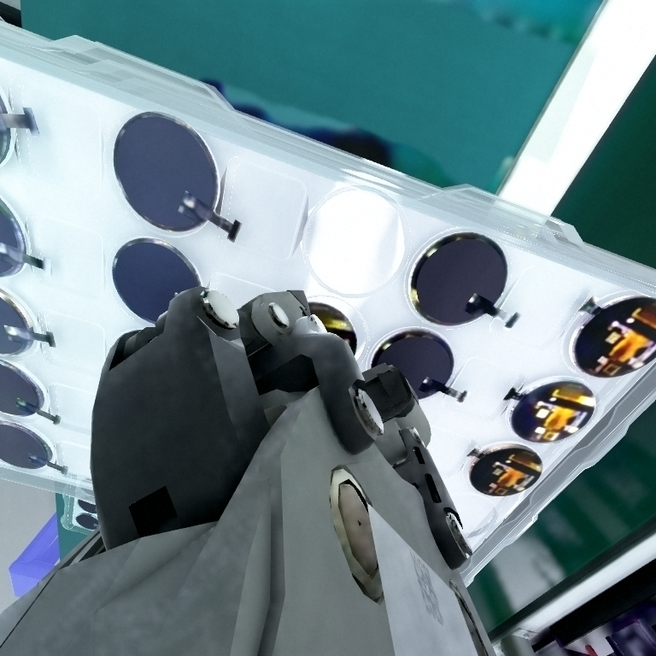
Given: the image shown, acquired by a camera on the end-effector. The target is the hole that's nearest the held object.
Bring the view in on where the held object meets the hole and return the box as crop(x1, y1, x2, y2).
crop(230, 260, 410, 440)
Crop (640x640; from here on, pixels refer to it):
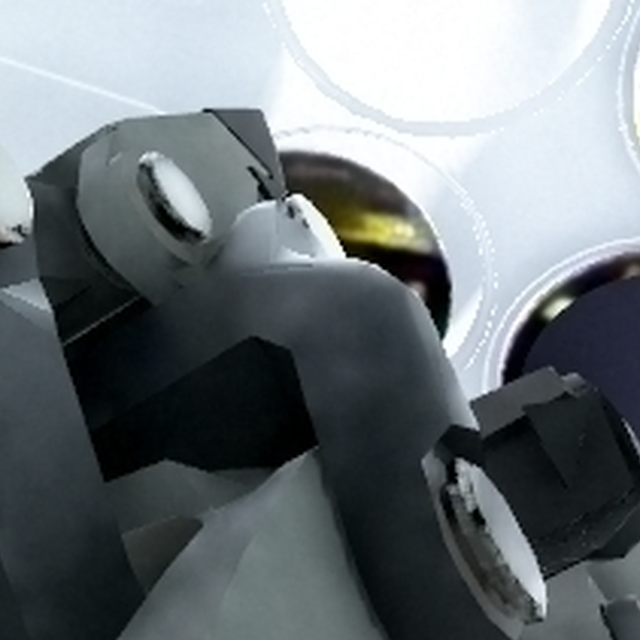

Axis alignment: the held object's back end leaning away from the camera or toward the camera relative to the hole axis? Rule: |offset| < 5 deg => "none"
none

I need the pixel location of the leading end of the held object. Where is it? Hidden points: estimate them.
(293, 295)

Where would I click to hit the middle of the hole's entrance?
(329, 286)

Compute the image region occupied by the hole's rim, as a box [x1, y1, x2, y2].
[169, 130, 489, 422]

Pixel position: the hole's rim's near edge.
(362, 132)

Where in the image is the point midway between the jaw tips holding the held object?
(297, 291)

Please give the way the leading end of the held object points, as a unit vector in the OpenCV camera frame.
[-0.01, -0.37, 0.93]

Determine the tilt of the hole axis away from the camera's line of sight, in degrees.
25 deg

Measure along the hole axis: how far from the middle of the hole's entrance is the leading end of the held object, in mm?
5.7 mm

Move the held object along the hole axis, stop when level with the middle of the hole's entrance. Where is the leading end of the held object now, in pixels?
(297, 279)
